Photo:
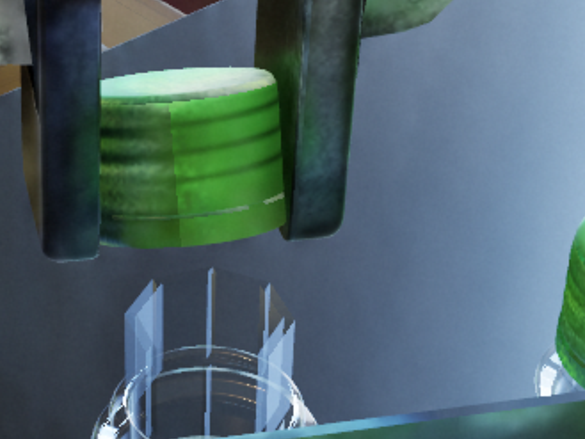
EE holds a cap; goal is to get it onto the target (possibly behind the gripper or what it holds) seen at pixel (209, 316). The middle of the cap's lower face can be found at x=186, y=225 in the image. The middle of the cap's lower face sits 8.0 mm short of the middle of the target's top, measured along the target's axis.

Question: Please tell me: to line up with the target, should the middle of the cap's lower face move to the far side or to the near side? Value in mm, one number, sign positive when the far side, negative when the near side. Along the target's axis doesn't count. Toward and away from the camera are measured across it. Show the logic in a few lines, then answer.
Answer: Lower end at x=186, y=225, target at x=209, y=316
Gap along the axis ≈ 8.0 mm
Pushed straight on, it lands at x=185, y=277
Its miss has a component of 38.5 px to the far side
Scale that way ≈ 4.9 px/mm
Offset = 38.5 / 4.9 = 7.9 mm
Answer: -7.9

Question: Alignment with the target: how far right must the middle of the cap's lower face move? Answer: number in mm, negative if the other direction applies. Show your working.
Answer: Lower end at x=186, y=225, target at x=209, y=316
Gap along the axis ≈ 8.0 mm
Pushed straight on, it lands at x=185, y=277
Its miss has a component of 24.1 px left
Scale that way ≈ 8.11 px/mm
Offset = 24.1 / 8.11 = 3.0 mm
Answer: 3.0

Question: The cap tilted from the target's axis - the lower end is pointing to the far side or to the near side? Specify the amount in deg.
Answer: near side, 24 degrees

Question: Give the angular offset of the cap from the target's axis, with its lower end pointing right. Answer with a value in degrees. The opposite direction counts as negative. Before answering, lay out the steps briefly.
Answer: Lower end at x=186, y=225
10 mm back along its center line: x=179, y=144
If it were straight, that would be at x=187, y=156
The difference has a component of 8.1 px left
At about 8.33 px/mm, that's 8.1 / 8.33 = 1.0 mm
Its rear end leans asin(1.0 / 10) = 6° that way, so its lower end points right
Answer: 6

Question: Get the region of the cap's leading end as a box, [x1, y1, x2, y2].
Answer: [81, 203, 291, 249]

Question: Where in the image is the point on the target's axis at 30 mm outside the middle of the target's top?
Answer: x=213, y=105

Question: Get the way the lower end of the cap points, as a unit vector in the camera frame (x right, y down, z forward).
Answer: [0.09, 0.96, 0.28]
